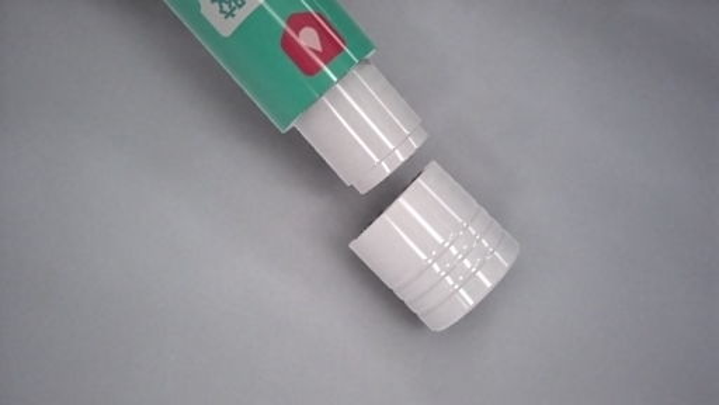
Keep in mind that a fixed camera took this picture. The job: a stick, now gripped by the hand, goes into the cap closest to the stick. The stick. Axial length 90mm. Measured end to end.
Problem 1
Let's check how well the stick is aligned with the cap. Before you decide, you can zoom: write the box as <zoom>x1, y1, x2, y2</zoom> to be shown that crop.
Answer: <zoom>160, 0, 510, 350</zoom>
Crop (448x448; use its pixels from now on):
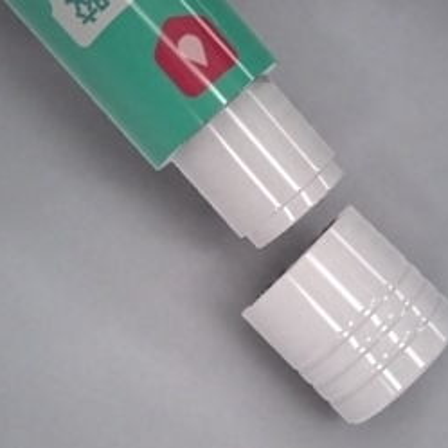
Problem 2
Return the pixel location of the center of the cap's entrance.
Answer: [295, 259]
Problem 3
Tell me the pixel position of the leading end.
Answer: [300, 210]
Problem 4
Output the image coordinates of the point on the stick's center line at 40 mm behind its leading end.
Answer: [125, 12]
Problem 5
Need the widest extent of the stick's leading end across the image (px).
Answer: 114 px
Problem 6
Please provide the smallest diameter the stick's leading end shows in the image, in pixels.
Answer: 10 px
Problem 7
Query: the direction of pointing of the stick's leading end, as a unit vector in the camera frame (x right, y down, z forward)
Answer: [0.66, 0.74, 0.10]
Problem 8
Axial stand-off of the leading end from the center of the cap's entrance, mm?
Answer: 5 mm
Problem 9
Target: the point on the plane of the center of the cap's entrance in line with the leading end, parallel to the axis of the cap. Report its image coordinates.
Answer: [323, 233]
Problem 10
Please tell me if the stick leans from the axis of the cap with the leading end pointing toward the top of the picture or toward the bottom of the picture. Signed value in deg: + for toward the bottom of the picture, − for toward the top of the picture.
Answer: 4
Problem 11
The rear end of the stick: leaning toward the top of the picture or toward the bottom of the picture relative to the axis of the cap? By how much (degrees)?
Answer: up, 4 degrees
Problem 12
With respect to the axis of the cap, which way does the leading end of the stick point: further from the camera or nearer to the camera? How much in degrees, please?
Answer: further, 6 degrees
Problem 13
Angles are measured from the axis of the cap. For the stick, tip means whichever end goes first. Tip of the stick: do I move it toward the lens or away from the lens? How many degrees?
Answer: Toward the lens, 6°
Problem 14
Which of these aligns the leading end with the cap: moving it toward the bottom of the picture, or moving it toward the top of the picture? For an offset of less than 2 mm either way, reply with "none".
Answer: down
